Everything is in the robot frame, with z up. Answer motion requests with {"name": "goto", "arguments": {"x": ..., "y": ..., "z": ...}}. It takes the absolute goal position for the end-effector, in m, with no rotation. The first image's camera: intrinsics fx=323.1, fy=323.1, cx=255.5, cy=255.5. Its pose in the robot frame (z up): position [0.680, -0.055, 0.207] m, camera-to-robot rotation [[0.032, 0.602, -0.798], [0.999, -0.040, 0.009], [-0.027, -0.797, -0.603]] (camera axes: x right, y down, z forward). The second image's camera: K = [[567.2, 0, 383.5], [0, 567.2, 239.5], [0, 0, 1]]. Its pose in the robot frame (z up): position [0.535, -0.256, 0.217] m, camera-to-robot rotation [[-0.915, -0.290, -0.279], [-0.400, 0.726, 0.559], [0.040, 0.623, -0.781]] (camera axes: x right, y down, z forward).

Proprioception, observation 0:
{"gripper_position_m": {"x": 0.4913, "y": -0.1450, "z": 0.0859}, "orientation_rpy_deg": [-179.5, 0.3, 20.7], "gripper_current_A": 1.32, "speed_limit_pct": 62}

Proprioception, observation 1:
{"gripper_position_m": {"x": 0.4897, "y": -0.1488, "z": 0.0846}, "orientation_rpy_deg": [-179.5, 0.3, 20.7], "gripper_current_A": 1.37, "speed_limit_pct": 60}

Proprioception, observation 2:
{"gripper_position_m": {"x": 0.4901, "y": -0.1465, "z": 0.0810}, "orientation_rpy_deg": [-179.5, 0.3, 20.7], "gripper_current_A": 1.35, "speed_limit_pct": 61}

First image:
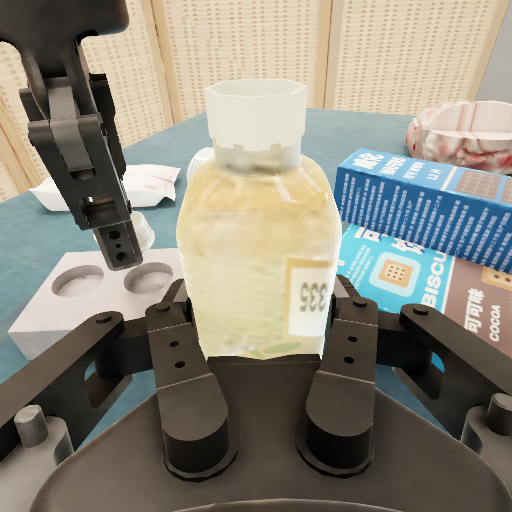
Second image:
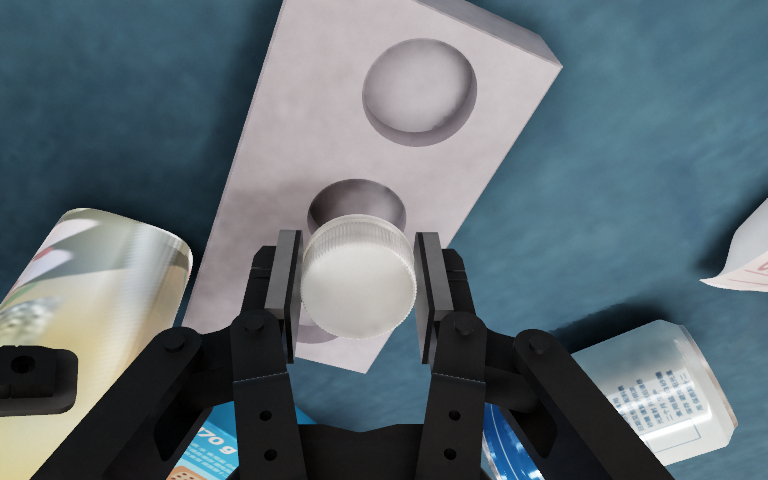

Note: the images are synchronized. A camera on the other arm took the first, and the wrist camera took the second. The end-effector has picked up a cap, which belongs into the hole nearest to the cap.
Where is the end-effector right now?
{"x": 0.4901, "y": -0.1465, "z": 0.0810}
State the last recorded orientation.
[-179.5, 0.3, 20.7]
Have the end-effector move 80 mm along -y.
{"name": "goto", "arguments": {"x": 0.4901, "y": -0.2265, "z": 0.0810}}
